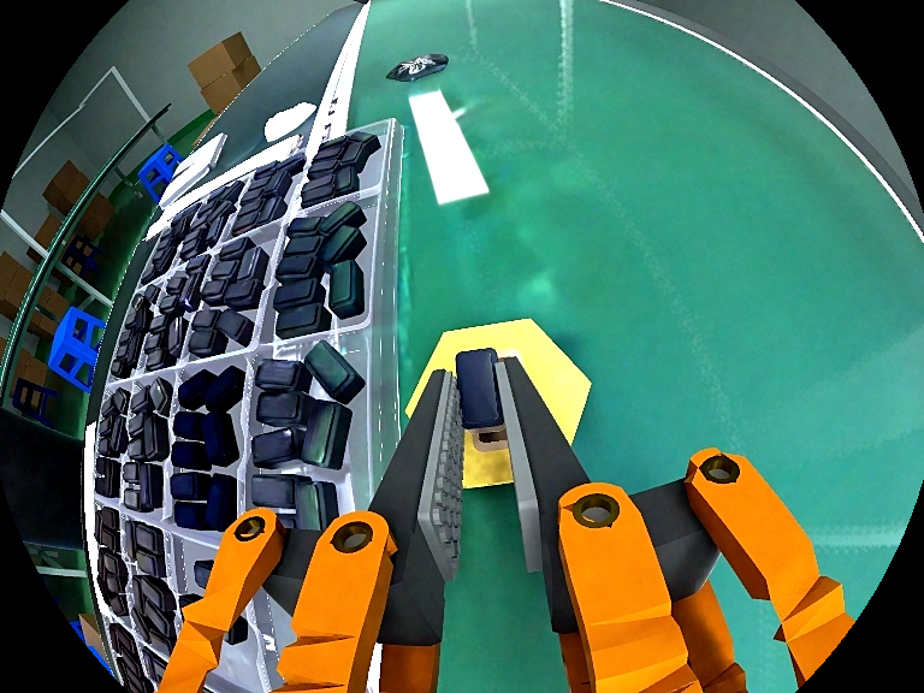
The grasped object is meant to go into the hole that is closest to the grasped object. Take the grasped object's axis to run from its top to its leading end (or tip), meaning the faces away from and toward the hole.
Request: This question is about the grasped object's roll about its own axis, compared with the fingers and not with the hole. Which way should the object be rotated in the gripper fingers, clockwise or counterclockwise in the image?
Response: Counterclockwise
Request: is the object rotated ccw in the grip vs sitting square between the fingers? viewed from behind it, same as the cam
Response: no
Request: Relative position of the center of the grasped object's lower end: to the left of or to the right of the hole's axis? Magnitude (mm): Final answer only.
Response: 5.3 mm left
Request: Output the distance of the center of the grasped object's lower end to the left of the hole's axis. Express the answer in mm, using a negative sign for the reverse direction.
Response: +5.3
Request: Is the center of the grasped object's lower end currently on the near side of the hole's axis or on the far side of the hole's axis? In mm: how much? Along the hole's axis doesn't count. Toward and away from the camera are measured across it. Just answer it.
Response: 1.8 mm to the far side
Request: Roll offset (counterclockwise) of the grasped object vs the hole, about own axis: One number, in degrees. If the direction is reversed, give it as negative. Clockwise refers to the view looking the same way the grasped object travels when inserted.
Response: -1
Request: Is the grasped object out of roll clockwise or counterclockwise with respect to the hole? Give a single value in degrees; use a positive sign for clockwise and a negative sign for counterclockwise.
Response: +1
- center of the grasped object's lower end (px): (482, 395)
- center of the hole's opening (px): (498, 398)
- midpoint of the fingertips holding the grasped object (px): (480, 396)
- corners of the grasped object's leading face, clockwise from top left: (459, 363), (498, 358), (507, 430), (465, 435)
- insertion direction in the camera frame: [0.14, 0.41, 0.90]
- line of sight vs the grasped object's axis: 16 degrees
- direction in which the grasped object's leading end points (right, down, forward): [0.16, 0.40, 0.90]
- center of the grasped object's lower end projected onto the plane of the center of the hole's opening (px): (482, 396)
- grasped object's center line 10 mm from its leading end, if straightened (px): (480, 387)
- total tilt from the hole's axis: 1 degree
